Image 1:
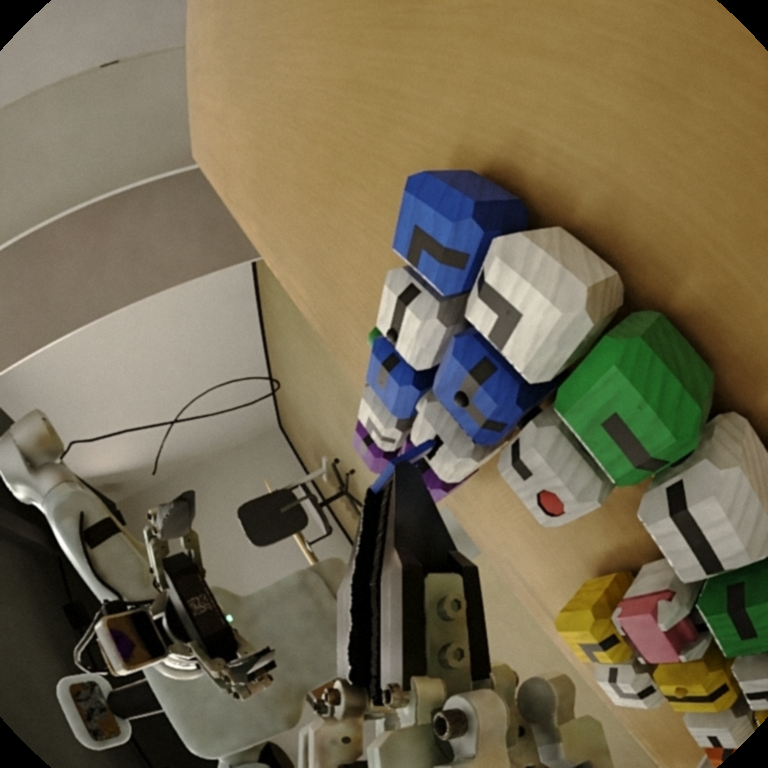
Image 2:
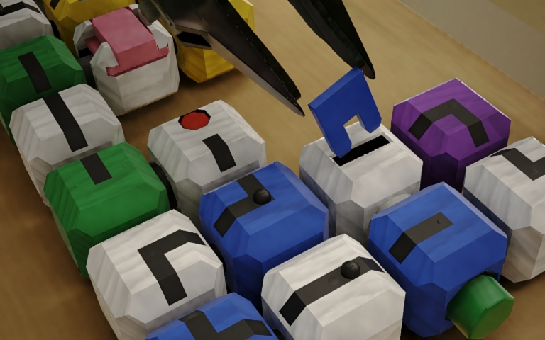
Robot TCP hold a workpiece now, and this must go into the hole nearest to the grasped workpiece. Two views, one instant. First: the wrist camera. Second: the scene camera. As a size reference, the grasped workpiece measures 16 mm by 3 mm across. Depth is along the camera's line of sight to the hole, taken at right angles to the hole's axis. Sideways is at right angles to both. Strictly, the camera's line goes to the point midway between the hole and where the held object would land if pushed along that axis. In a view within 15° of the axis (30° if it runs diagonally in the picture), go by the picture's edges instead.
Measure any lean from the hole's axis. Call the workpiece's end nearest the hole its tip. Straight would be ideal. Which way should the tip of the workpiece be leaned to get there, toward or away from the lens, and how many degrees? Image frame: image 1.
Toward the lens, 19°

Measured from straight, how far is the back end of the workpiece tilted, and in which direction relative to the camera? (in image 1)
19°, toward the camera

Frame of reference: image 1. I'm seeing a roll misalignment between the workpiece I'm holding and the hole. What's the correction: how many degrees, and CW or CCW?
2° CW

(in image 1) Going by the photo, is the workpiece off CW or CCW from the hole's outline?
It's off 2° CCW.

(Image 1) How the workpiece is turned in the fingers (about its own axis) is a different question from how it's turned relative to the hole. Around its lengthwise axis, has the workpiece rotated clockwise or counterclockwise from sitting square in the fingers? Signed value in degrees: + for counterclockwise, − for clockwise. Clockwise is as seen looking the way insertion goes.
+1

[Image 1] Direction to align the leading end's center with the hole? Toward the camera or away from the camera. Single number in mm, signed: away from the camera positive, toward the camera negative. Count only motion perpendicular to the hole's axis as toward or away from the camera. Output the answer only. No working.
+0.7

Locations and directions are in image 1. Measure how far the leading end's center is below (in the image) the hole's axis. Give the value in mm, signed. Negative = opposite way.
-0.1

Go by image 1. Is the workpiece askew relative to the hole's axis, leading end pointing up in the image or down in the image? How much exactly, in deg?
0°
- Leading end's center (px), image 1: [425, 452]
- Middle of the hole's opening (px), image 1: [432, 448]
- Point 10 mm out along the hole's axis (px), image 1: [410, 462]
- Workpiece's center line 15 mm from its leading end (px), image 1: [397, 469]
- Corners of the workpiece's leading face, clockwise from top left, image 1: [434, 437], [438, 441], [417, 466], [414, 462]
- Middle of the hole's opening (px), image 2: [361, 148]
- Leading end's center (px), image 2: [359, 141]
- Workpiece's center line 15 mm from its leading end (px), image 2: [343, 105]
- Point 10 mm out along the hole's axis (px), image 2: [362, 121]
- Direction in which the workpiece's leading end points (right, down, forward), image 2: [0.36, 0.58, 0.73]
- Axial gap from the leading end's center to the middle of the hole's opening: 3.2 mm
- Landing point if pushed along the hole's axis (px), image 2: [359, 149]
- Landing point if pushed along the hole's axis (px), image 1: [432, 447]
